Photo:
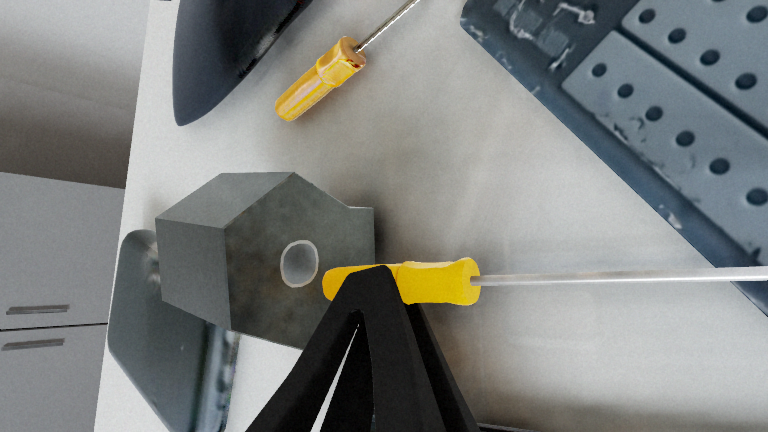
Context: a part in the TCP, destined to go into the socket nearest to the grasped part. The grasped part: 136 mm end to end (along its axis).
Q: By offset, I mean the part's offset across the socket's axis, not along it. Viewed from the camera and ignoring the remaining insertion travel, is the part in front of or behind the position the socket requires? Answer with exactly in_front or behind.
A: behind

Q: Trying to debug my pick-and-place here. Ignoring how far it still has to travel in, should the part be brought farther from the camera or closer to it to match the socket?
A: Closer

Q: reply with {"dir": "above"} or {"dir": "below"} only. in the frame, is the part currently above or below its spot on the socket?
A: {"dir": "below"}

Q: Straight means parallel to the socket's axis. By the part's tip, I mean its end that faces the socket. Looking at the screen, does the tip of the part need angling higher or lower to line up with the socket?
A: Higher

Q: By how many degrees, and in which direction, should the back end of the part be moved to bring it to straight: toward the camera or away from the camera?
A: 5°, toward the camera

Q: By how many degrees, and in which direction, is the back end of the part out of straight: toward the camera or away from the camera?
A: 5°, away from the camera
